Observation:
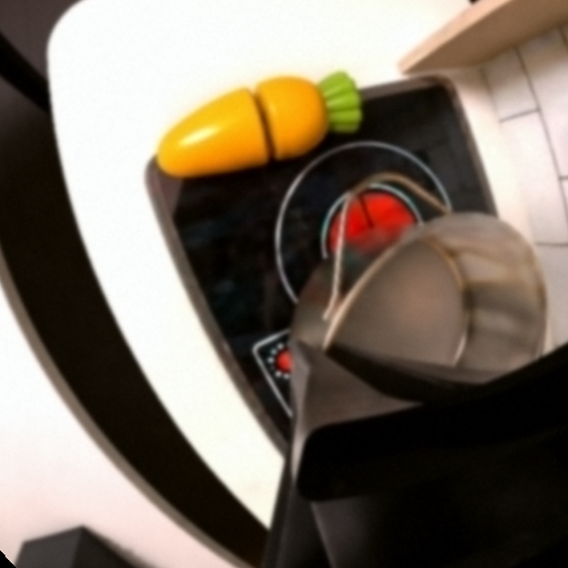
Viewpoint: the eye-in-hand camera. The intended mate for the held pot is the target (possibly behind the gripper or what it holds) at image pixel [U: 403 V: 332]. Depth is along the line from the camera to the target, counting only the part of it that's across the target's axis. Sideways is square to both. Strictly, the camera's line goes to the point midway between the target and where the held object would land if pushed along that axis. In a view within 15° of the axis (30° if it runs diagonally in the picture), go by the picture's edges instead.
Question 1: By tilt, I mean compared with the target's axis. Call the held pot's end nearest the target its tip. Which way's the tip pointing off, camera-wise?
Toward the camera.
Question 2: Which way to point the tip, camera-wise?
Away from the camera.
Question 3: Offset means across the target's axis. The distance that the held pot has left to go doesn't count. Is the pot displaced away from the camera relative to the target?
No
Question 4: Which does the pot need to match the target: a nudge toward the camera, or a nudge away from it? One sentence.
It needs a nudge away from the camera.
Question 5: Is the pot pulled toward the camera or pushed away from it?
pulled
